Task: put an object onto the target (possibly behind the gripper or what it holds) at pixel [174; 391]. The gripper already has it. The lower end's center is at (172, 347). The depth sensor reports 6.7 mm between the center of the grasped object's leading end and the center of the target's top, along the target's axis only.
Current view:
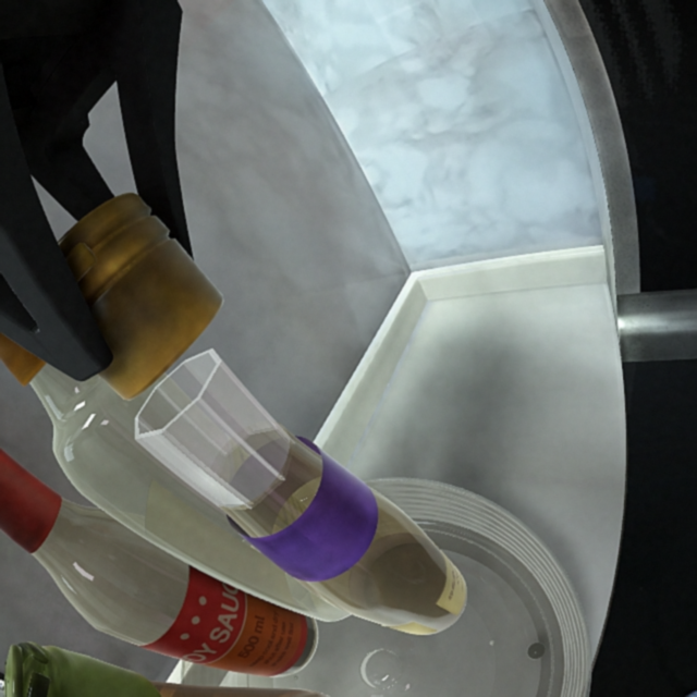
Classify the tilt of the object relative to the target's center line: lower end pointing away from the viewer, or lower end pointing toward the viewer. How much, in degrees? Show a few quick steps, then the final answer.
If it were straight, the object would be seen about 77° from end-on
It's seen about 82° from end-on
Its top leans 82 - 77 = 5° away from the viewer, so its lower end points toward the viewer
Answer: 5° toward
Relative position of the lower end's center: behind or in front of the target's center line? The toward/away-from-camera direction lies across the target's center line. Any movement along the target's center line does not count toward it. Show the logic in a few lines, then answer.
Lower end at (172, 347), target at (174, 391)
Gap along the axis ≈ 6.7 mm
Pushed straight on, it lands at (190, 367)
Its miss has a component of 5.7 px away from the viewer
Scale that way ≈ 1.31 px/mm
Offset = 5.7 / 1.31 = 4.4 mm
Answer: Behind
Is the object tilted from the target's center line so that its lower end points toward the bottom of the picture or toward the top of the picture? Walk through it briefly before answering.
Lower end at (172, 347)
30 mm back along its center line: (89, 252)
If it were straight, that would be at (95, 245)
The difference has a component of 8.3 px toward the bottom of the picture
At about 4.46 px/mm, that's 8.3 / 4.46 = 1.9 mm
Its top leans asin(1.9 / 30) = 4° that way, so its lower end points toward the top of the picture
Answer: Up
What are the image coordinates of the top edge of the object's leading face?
(222, 297)
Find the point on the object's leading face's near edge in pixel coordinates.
(183, 354)
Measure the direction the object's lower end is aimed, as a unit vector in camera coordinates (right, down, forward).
[0.55, 0.70, 0.46]
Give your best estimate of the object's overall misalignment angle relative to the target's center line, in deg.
6
